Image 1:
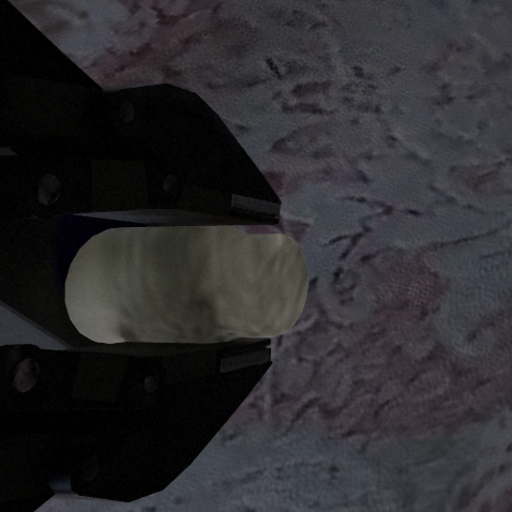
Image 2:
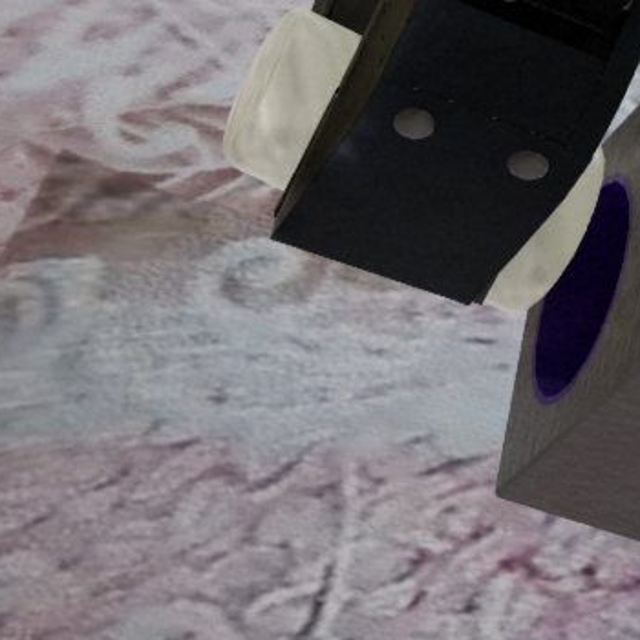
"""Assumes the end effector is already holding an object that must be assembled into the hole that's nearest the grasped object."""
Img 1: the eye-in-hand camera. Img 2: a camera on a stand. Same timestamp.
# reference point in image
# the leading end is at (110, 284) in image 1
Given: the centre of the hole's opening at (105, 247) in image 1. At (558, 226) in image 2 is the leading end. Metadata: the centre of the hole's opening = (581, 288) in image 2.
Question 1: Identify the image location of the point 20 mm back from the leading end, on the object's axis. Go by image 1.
(187, 284)
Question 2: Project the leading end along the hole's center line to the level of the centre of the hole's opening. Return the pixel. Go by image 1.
(94, 285)
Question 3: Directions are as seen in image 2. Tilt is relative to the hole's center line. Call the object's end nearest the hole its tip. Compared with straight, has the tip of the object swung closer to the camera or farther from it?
farther
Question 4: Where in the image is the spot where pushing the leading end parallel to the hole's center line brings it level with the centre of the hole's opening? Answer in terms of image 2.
(585, 235)
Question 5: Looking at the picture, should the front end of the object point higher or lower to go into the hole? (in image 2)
higher
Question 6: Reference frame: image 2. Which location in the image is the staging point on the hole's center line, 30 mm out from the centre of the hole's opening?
(364, 215)
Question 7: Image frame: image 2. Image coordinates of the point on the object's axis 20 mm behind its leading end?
(424, 162)
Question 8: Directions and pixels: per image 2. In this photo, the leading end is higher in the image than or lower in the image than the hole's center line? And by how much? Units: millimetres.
6.7 mm higher
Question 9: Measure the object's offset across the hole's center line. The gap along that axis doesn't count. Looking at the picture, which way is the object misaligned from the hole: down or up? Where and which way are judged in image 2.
Up
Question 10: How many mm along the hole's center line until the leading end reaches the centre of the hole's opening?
3.9 mm
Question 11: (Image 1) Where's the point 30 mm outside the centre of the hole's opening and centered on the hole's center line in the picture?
(228, 242)
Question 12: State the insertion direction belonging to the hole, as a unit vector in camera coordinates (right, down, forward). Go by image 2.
[0.91, 0.31, 0.28]
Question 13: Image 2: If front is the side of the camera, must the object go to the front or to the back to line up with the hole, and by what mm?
To the front, 6.0 mm.
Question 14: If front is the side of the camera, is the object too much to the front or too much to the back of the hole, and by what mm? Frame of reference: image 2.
Too much to the back, 6.0 mm.
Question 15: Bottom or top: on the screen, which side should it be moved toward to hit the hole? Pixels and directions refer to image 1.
top
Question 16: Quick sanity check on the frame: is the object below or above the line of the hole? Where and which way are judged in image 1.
Below
